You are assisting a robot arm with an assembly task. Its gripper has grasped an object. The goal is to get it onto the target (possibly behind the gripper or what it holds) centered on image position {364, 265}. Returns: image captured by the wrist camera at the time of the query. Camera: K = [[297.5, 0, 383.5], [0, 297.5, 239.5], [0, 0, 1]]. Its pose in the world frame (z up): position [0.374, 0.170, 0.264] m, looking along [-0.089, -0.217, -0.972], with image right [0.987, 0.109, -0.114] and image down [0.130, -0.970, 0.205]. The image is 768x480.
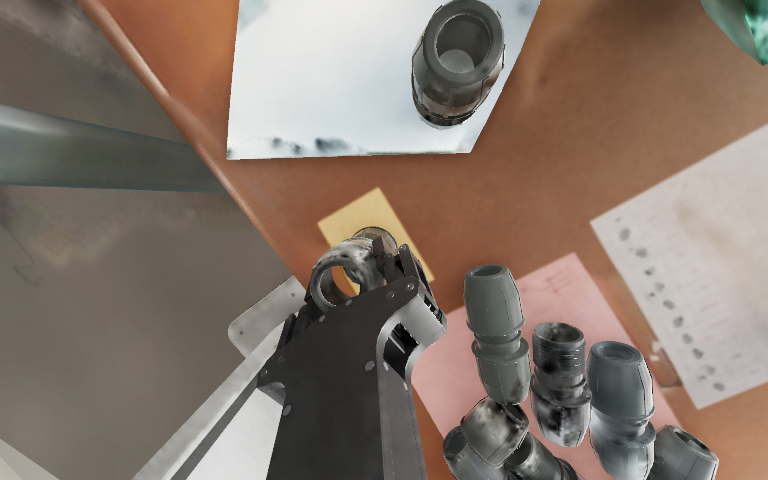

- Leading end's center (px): (359, 270)
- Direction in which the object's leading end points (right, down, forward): [0.16, -0.10, 0.98]
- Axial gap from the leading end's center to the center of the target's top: 24 mm
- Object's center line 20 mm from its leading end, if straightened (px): (353, 280)
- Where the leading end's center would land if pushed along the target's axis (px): (365, 261)
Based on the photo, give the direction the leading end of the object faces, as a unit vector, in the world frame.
[0.06, -0.10, -0.99]
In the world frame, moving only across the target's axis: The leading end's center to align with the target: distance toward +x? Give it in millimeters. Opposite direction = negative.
0
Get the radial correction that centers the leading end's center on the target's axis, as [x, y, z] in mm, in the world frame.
[-0.4, -3.4, 0.0]
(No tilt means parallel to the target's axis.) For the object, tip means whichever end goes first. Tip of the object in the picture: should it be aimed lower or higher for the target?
higher
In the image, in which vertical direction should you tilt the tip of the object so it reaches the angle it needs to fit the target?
Up
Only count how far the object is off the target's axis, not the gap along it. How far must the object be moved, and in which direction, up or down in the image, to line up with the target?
3 mm down
